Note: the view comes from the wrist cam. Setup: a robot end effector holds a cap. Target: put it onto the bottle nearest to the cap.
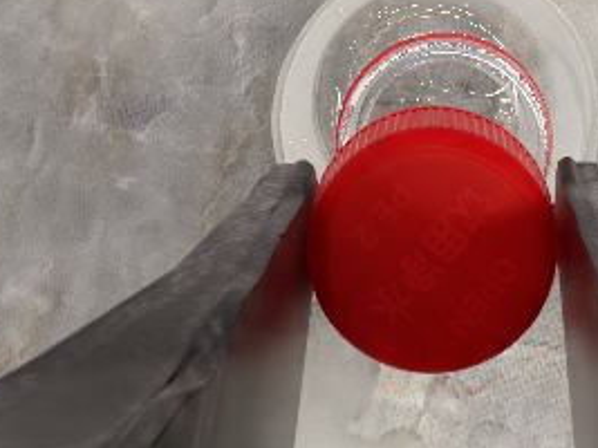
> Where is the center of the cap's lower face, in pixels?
[432, 225]
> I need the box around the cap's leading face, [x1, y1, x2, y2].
[311, 105, 553, 343]
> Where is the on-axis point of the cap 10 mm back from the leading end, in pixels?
[432, 251]
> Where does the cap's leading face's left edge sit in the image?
[311, 225]
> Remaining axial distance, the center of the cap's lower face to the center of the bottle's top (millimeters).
Can't tell exactly when looking along the axis: probably 0 to 5 mm. A side view would help.
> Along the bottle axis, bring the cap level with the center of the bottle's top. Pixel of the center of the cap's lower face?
[432, 221]
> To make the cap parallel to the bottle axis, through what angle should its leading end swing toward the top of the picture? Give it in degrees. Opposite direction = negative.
-9
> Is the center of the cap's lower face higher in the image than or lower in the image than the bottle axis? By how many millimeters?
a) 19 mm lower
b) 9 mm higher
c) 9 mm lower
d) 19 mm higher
c
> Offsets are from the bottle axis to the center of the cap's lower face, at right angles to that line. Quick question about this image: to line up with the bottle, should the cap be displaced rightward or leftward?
It should be displaced rightward.
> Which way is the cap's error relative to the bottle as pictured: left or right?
Left
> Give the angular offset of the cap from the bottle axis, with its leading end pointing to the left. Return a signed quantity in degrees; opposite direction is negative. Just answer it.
-1
